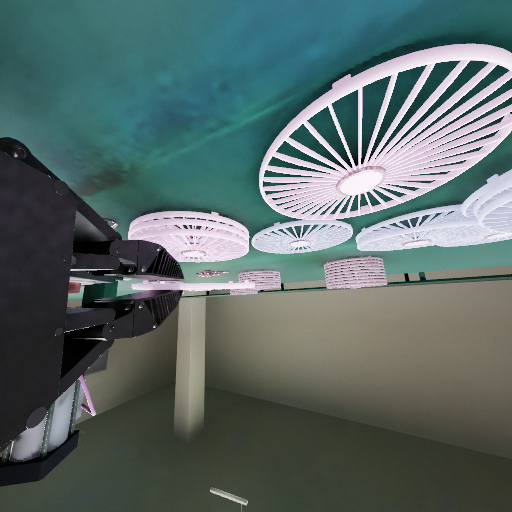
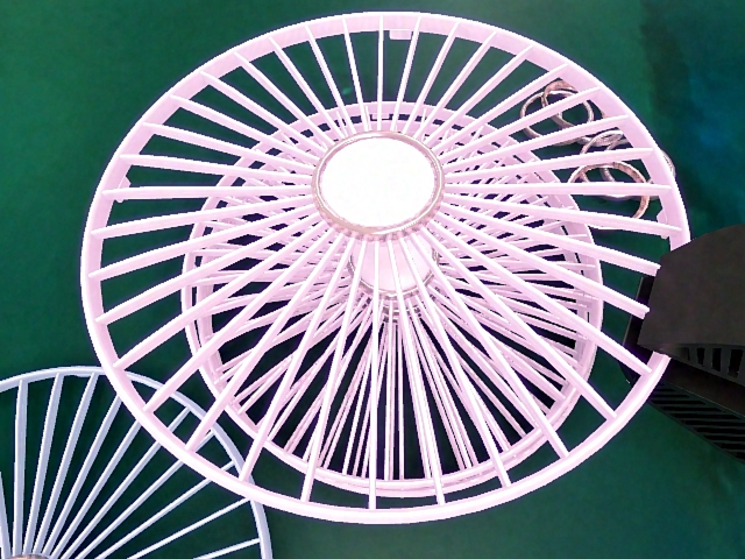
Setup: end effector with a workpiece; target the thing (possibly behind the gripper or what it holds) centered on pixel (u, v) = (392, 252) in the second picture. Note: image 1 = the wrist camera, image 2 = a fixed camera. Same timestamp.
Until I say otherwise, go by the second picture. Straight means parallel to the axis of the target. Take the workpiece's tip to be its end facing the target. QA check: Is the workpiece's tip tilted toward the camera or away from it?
The tip is tilted 4° toward the camera.

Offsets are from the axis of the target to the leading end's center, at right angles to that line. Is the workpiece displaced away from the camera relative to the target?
No

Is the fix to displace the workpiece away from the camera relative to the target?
Yes

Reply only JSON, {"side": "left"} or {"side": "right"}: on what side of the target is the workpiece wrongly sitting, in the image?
{"side": "left"}

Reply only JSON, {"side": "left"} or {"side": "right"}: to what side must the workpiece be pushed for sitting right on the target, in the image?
{"side": "right"}

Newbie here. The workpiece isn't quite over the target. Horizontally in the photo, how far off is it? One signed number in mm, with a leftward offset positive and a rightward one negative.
+5 mm

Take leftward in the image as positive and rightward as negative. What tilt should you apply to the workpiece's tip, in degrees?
3°
